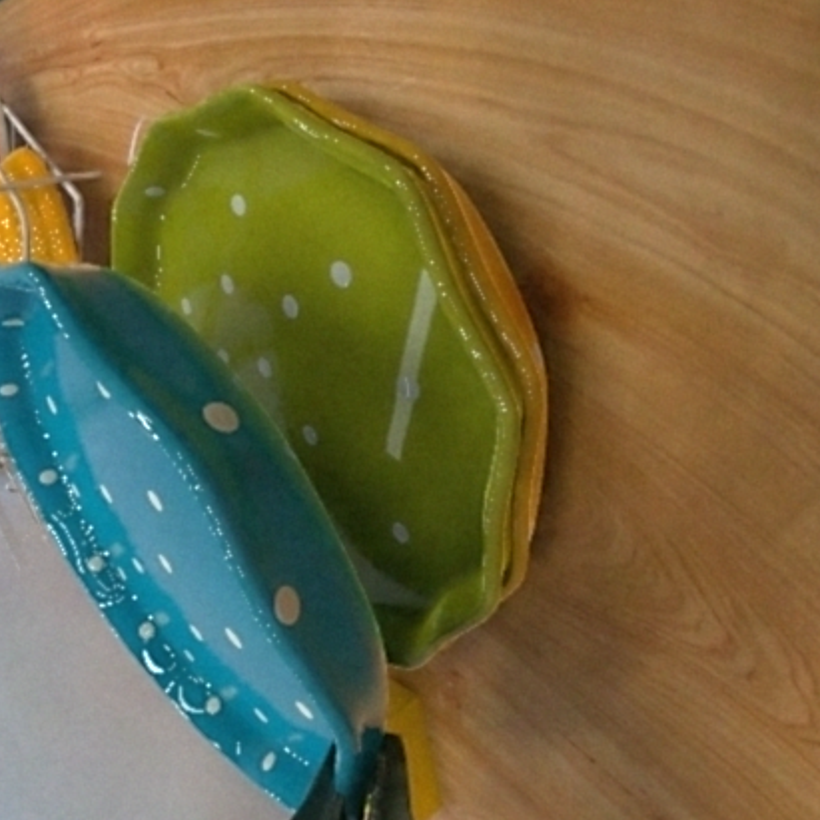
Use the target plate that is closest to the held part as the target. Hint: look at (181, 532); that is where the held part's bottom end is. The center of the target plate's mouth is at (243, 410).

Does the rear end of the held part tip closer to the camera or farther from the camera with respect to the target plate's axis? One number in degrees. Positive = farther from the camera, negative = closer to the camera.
-1

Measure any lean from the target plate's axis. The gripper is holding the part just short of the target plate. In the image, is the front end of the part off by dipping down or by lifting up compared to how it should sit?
up

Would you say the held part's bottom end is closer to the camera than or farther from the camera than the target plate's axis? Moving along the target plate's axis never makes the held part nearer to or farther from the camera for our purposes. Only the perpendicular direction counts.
farther

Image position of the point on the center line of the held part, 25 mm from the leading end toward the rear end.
(117, 576)

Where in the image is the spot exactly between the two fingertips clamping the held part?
(364, 768)

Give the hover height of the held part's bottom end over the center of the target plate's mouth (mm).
33 mm

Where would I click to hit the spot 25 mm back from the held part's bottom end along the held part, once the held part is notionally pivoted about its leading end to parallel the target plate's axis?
(114, 572)

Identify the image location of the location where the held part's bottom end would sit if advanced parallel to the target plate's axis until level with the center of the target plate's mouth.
(264, 485)
